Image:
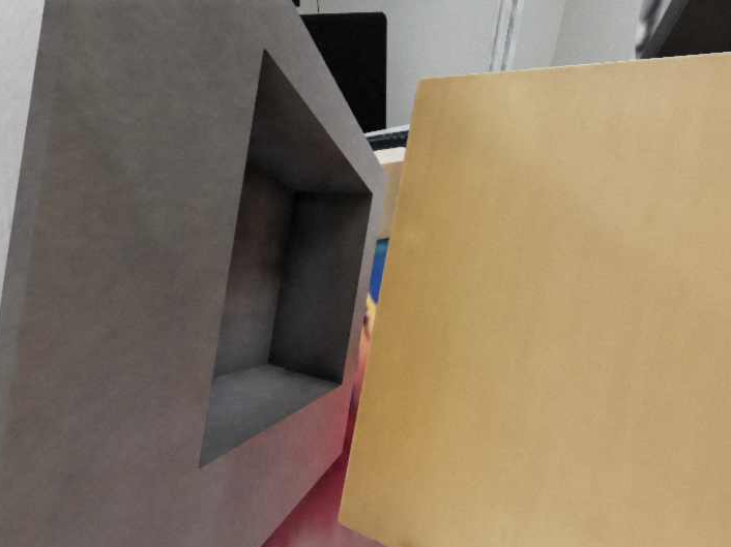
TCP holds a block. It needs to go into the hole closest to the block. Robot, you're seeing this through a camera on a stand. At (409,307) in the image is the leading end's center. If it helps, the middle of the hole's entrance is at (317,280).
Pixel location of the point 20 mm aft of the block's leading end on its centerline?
(514,326)

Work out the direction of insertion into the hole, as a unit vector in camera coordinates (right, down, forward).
[-0.91, -0.15, 0.37]

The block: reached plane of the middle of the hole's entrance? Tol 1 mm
no

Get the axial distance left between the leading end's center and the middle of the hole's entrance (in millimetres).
20.8

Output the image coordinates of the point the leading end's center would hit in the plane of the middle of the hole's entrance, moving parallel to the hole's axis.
(322,293)

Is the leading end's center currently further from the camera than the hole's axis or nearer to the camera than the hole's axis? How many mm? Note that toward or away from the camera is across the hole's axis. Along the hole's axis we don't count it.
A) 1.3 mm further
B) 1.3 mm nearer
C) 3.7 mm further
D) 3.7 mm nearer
C

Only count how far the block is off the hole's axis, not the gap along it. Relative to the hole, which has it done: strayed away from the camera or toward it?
away

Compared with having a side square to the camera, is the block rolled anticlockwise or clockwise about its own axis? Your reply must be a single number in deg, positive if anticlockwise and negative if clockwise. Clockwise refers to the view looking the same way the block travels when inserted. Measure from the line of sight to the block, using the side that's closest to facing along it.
0

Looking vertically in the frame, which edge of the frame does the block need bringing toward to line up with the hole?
The top edge

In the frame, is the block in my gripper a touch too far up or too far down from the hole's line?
down

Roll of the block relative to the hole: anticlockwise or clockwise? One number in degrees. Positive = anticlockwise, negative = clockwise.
0

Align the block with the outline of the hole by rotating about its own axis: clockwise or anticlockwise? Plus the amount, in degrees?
0 degrees

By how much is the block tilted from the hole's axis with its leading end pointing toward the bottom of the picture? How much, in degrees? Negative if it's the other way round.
-1
